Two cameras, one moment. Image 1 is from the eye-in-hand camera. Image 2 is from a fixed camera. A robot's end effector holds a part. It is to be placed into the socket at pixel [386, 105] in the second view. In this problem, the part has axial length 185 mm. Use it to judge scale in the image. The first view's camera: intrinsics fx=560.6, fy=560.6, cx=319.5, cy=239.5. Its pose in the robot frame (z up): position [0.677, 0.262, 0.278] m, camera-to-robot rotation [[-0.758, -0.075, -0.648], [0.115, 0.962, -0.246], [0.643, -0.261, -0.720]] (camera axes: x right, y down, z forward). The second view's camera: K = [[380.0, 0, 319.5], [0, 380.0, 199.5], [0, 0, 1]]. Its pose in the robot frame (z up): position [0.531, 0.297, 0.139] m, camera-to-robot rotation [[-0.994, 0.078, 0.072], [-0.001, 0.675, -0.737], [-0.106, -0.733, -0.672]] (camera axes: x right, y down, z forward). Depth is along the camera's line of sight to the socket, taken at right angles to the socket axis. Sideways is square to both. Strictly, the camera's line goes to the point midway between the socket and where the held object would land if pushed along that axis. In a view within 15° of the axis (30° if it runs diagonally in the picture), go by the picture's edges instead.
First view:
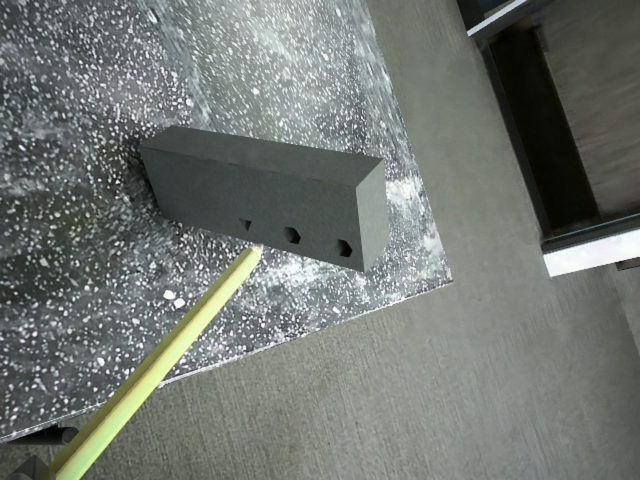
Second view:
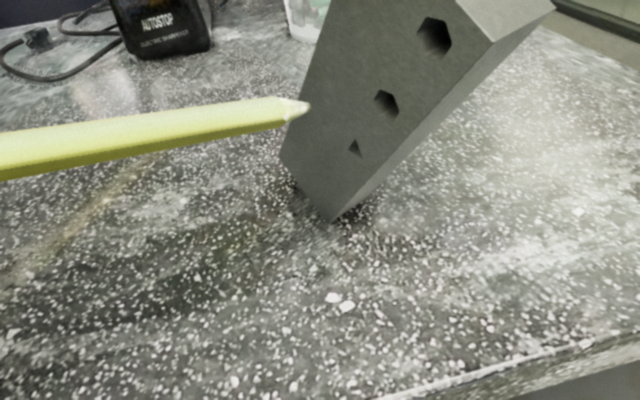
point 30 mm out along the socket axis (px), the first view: (254, 273)
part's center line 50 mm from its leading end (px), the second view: (116, 138)
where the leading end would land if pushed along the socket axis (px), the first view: (289, 217)
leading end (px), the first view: (261, 244)
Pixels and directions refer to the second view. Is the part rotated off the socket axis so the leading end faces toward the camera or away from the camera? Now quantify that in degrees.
away, 9°
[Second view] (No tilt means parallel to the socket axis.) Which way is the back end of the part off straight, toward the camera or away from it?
Toward the camera, by 9°.
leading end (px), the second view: (309, 106)
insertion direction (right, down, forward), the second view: [0.77, -0.49, 0.41]
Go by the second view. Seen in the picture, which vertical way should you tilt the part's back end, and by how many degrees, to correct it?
Down, 13°
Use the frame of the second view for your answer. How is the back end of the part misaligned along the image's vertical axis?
Tilted up
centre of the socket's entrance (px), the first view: (291, 235)
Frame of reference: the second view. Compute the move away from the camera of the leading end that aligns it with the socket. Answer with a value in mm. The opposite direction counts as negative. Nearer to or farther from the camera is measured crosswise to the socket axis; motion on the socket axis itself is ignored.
-2.9
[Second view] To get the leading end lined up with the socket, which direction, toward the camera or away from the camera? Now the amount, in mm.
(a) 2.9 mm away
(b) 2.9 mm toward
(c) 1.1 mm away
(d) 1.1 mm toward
b
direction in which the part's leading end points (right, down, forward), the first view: [0.32, -0.46, 0.83]
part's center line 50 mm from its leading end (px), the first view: (204, 310)
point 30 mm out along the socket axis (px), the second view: (308, 149)
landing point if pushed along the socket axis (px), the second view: (366, 78)
